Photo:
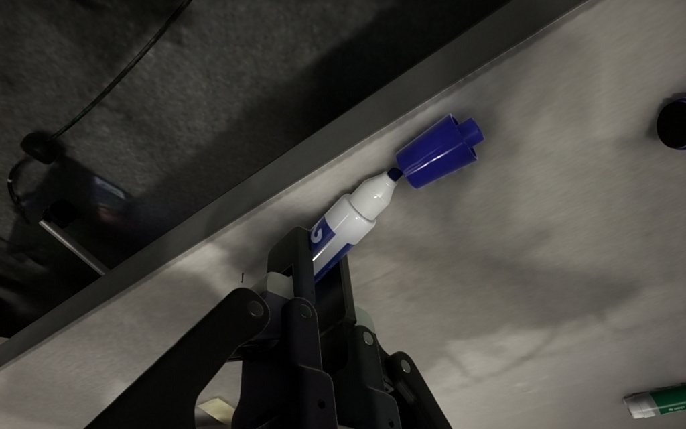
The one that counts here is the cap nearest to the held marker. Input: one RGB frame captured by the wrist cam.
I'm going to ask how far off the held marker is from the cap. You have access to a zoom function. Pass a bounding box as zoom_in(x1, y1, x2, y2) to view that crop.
zoom_in(320, 130, 430, 240)
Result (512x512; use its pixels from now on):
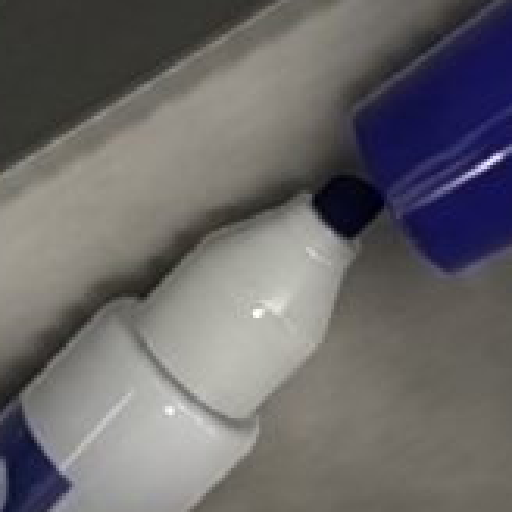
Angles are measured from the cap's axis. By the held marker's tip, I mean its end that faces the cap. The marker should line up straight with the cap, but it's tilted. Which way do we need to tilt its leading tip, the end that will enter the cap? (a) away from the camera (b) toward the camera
b
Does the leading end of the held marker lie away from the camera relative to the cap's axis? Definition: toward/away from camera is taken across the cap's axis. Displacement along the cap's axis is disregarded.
Yes
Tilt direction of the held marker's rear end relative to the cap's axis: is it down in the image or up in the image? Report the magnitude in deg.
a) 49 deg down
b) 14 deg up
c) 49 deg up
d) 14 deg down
d
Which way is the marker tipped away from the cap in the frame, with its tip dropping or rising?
rising
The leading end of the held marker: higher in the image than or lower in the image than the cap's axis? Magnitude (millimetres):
Higher, 1.8 mm
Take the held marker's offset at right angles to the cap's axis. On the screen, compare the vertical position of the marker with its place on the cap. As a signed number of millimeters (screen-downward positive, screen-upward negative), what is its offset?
-1.8 mm
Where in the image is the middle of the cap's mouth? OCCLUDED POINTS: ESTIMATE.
[406, 190]
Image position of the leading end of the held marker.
[373, 183]
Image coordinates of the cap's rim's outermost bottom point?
[450, 263]
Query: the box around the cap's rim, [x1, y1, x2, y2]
[357, 117, 452, 264]
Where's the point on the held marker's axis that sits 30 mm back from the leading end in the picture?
[127, 434]
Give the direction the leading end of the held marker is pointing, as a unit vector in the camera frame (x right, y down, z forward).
[0.66, -0.68, -0.33]
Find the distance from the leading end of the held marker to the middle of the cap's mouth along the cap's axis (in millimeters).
2.5 mm
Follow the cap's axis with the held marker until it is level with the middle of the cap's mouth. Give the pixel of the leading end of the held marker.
[400, 167]
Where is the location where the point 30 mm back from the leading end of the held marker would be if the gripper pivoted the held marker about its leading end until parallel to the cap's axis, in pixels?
[85, 360]
